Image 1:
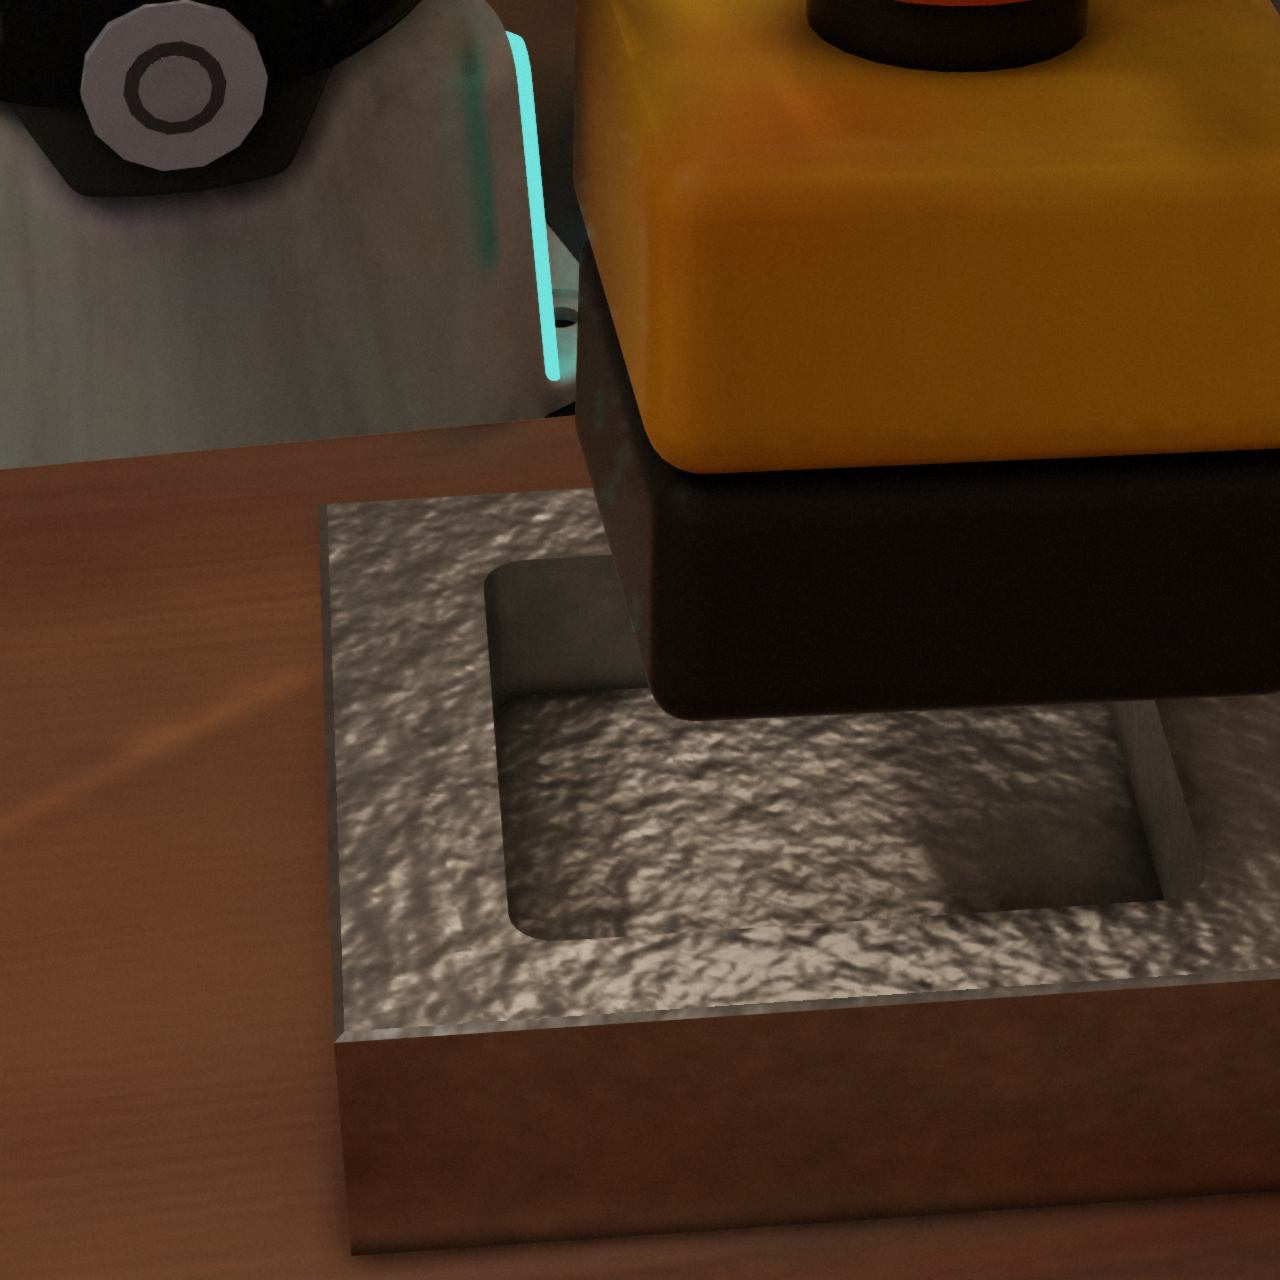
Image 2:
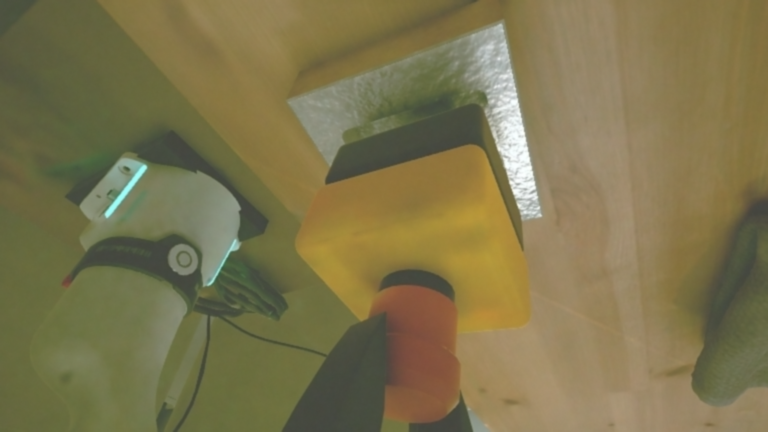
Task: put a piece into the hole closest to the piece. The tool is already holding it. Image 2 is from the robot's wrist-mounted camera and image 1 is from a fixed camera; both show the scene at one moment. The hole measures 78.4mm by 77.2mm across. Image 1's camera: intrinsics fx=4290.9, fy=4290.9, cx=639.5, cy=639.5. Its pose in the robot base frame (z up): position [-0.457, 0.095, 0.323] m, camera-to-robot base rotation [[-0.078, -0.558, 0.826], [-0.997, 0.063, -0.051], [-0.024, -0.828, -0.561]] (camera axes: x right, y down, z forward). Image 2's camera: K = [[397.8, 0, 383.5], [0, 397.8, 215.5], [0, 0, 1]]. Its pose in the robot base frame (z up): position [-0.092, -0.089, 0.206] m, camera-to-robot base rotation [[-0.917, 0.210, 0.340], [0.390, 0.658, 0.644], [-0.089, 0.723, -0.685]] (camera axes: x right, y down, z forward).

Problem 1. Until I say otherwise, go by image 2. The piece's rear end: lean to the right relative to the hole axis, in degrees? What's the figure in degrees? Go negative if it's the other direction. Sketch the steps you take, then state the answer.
Leading end at (432, 181)
50 mm back along its center line: (419, 258)
If it were straight, that would be at (431, 262)
The difference has a component of 12.0 px to the left
At about 2.44 px/mm, that's 12.0 / 2.44 = 4.9 mm
Its rear end leans asin(4.9 / 50) = 6° that way, so its leading end points to the right
=> -6

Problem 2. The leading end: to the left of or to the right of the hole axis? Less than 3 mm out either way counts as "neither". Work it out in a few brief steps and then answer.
Leading end at (432, 181), hole at (431, 168)
Gap along the axis ≈ 24.2 mm
Pushed straight in, it lands at (432, 152)
Its miss has a component of 1.4 px to the right
Scale that way ≈ 1.83 px/mm
Offset = 1.4 / 1.83 = 0.8 mm
=> neither

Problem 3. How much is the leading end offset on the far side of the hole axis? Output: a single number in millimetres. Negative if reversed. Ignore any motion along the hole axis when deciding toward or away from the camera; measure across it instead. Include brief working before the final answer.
Image 2: leading end at (432, 181), hole at (431, 168)
Image 1: leading end at (921, 561), hole at (825, 720)
Let g be the gap along the axis, d the offset away from image 2's camera, and s the offset to the right in image 2
s ≈ 0.8 mm
In image 2 it looks 6.7 mm out along the axis: 0.64 g + 0.77 d = 6.7
In image 1 it looks 10.9 mm across the axis (right is positive): -0.98 d - 0.21 s = 10.9
Solving: g = 24.1 mm, d = -11.3 mm
=> -11.3

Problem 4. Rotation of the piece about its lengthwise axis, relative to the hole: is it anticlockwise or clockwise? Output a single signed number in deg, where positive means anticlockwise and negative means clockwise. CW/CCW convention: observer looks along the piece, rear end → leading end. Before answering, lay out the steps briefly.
Across its leading end, its midline runs from (371, 197) to (503, 164)
Matched to the hole, that would run from (369, 194) to (504, 167)
So it's rolled about 4° anticlockwise
=> 4

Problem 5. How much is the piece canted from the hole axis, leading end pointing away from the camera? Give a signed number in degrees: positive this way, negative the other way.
2

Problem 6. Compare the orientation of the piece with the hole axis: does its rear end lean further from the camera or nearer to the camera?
nearer

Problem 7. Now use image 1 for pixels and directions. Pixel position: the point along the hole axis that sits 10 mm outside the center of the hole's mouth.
(825, 649)

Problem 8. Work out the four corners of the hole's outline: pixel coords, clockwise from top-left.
(478, 562), (1101, 524), (1216, 897), (511, 944)

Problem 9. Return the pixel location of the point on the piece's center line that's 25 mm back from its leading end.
(936, 363)

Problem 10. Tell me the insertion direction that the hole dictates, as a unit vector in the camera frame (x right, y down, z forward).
[0.02, 0.83, 0.56]

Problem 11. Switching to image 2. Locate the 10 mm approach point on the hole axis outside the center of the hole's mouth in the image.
(430, 180)

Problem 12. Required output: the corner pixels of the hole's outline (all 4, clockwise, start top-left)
(338, 132), (484, 85), (514, 200), (393, 226)

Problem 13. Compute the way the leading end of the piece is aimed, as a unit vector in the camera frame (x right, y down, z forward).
[0.19, -0.69, 0.69]

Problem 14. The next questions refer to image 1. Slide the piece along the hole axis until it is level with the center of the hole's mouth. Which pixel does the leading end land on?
(918, 735)

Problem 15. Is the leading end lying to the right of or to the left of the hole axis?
right

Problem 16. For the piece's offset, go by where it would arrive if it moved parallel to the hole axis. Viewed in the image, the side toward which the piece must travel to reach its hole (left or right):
Left
